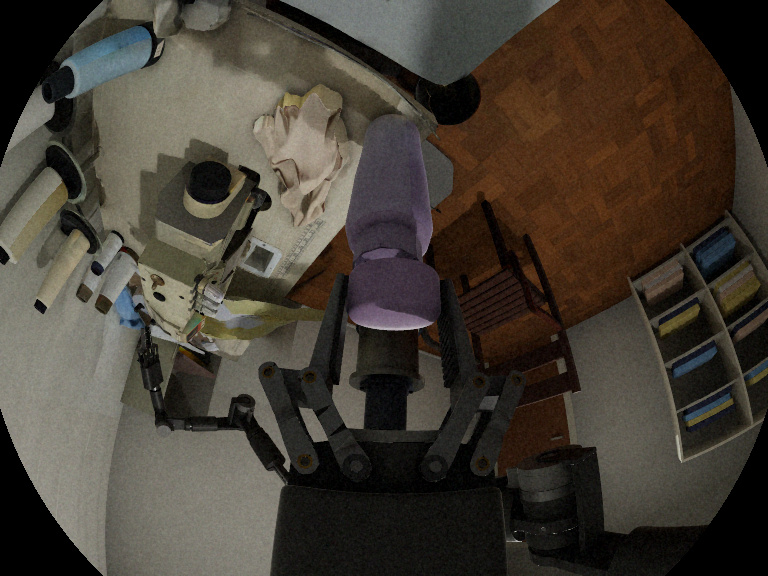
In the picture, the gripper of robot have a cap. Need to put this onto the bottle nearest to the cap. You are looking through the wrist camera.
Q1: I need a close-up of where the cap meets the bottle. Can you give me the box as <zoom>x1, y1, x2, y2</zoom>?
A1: <zoom>310, 160, 510, 360</zoom>
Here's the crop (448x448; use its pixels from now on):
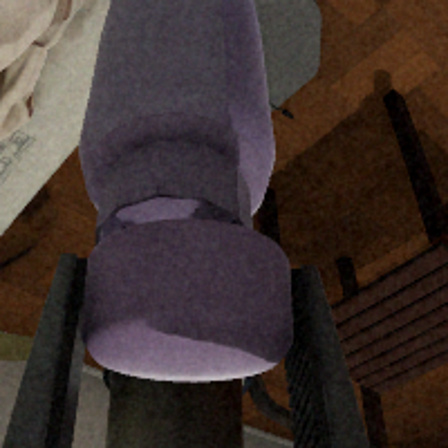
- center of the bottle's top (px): [173, 250]
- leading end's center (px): [188, 265]
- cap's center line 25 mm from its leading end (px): [187, 352]
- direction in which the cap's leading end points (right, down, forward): [0.03, -0.92, 0.38]
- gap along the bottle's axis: 16.0 mm
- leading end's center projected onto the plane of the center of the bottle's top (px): [189, 222]
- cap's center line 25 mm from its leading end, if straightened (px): [186, 342]

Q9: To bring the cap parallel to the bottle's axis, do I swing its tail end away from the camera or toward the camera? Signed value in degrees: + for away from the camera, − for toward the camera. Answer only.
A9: -14

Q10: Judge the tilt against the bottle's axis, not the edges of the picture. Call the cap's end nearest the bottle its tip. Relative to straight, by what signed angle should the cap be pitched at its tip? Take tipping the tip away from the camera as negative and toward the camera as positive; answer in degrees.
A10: -14°

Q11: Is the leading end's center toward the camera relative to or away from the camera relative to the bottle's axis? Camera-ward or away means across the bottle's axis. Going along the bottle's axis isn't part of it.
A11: toward

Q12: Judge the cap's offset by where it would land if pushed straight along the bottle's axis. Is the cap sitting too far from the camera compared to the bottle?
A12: No
